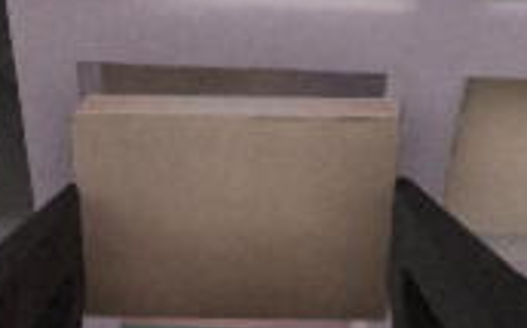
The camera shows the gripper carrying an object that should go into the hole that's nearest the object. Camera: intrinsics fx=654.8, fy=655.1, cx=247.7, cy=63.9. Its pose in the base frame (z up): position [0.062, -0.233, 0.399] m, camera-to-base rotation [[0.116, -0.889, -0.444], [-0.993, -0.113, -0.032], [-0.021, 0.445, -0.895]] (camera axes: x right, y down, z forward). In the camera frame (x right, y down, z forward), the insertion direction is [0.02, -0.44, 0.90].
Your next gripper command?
Swing the object's back end 11.2° further from the camera, pivoting on its leading end. Shift the object 2 mm nearer to the camera. Then guide it straight in.
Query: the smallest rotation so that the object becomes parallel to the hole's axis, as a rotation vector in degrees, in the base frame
[1, -11, 0]
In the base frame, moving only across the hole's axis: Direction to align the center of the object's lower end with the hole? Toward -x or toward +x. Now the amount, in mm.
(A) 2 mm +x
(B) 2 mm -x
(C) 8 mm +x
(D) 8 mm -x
A
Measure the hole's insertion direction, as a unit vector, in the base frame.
[0.00, 0.00, -1.00]
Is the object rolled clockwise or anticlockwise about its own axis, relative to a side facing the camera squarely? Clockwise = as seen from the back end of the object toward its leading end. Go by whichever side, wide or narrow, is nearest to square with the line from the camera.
Anticlockwise
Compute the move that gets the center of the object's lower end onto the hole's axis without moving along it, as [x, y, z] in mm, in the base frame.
[2.5, 0.0, 0.0]
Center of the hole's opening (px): (239, 167)
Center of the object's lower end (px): (237, 195)
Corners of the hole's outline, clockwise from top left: (78, 62), (408, 74), (379, 258), (95, 247)
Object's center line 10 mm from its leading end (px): (235, 222)
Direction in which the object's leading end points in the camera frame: [0.01, -0.26, 0.97]
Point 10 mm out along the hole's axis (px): (237, 201)
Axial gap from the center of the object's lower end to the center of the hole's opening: 5 mm
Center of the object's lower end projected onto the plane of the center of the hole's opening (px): (238, 178)
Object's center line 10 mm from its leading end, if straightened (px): (235, 232)
